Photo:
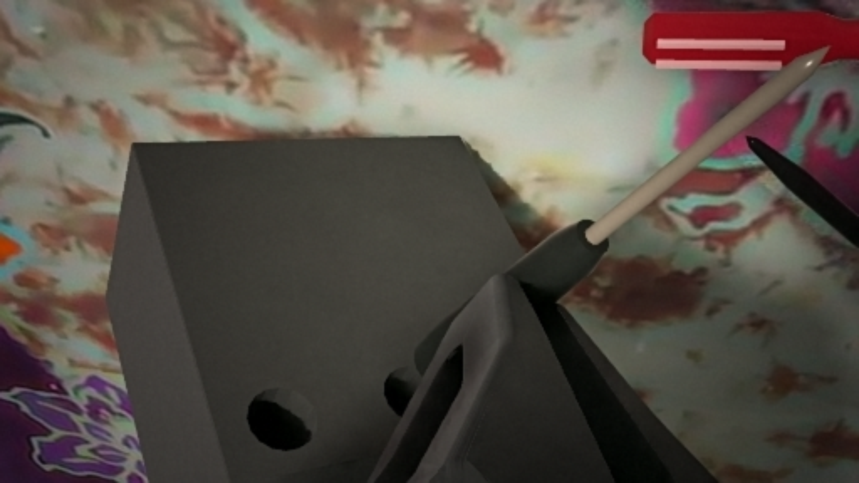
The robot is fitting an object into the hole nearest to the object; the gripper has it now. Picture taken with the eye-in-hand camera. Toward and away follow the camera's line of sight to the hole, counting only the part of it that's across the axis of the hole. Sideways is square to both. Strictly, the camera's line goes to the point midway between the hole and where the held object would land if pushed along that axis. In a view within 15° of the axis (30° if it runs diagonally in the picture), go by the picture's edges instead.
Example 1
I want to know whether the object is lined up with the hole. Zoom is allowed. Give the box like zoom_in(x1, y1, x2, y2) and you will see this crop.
zoom_in(330, 313, 500, 483)
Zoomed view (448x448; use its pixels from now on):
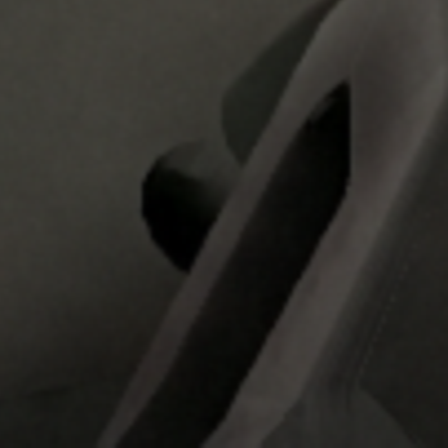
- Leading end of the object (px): (266, 139)
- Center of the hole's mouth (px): (223, 213)
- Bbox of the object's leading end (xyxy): [212, 83, 319, 196]
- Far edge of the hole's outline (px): (260, 155)
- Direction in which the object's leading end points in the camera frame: [-0.48, 0.49, 0.73]
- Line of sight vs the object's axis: 38 degrees
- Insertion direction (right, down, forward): [-0.34, 0.64, 0.69]
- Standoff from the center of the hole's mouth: 12.0 mm
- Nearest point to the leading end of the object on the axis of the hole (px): (280, 124)
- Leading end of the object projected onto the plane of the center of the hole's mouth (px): (210, 228)
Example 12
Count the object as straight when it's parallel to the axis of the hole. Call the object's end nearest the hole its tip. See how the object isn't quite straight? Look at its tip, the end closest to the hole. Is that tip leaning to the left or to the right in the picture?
Left
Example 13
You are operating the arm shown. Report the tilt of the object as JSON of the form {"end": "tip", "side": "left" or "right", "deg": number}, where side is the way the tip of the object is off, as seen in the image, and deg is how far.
{"end": "tip", "side": "left", "deg": 12}
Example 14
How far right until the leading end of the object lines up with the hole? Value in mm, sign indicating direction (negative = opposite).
0.2
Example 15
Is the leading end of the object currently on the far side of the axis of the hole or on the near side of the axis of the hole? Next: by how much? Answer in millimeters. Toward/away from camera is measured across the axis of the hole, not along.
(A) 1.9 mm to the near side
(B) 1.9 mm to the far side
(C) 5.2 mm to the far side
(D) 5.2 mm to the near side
A
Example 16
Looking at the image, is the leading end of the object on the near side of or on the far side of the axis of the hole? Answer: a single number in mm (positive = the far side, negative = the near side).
-1.9
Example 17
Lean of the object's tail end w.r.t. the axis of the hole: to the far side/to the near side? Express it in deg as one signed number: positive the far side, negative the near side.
-3
